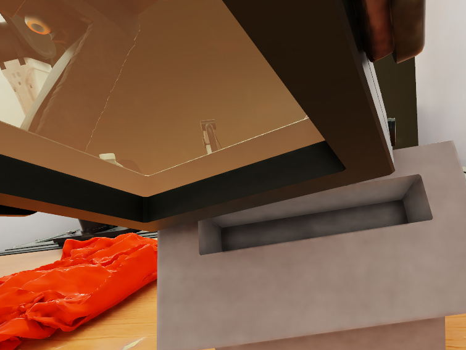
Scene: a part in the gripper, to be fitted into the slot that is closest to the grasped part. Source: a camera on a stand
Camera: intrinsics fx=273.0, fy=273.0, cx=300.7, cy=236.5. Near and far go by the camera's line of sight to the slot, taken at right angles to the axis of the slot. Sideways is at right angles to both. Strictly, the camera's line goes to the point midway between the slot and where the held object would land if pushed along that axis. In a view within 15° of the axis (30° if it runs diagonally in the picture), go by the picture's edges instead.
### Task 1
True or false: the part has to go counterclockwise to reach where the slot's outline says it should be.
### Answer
True.
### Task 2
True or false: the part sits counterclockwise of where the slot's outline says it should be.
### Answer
False.
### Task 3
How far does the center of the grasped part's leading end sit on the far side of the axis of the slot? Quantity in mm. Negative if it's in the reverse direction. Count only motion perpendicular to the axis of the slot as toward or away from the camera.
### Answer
7
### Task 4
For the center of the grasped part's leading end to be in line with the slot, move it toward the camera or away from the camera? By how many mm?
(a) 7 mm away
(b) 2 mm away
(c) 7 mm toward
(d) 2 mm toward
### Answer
c
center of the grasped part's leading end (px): (247, 183)
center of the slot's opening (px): (310, 214)
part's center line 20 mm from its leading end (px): (183, 149)
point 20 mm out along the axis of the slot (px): (306, 185)
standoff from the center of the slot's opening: 18 mm
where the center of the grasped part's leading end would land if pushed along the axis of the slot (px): (263, 209)
